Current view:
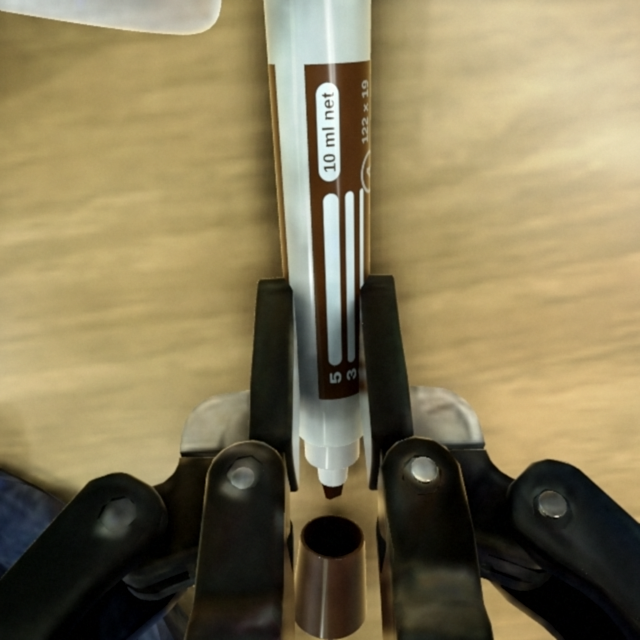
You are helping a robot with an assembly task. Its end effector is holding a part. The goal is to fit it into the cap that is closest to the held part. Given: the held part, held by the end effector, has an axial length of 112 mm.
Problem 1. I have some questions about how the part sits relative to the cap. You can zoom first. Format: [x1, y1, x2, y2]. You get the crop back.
[240, 380, 440, 580]
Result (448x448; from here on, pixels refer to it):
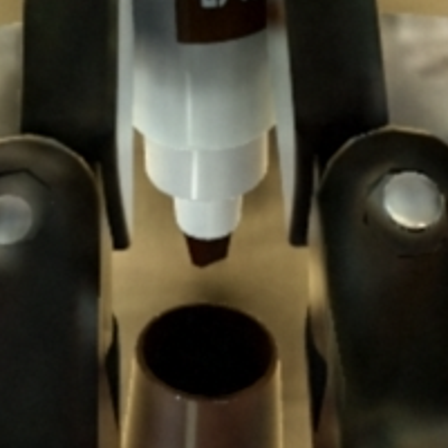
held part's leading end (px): x=212, y=265
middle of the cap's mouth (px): x=207, y=348
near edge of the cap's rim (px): x=204, y=396
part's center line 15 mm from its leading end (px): x=209, y=149
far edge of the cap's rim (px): x=209, y=304
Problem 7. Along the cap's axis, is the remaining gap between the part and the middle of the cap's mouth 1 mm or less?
no
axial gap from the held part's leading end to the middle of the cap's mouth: 8 mm
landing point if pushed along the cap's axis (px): x=210, y=322
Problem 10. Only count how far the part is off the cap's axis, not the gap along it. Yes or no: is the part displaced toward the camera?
No
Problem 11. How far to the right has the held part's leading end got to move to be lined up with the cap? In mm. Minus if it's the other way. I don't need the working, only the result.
0
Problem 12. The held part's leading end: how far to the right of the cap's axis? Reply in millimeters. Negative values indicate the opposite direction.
0
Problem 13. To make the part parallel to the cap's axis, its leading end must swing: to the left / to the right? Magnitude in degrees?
4 deg left
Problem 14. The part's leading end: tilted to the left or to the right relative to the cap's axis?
right
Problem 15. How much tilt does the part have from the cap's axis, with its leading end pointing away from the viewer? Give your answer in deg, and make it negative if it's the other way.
2
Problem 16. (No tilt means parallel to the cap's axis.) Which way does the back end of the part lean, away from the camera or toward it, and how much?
Toward the camera, 2 degrees.
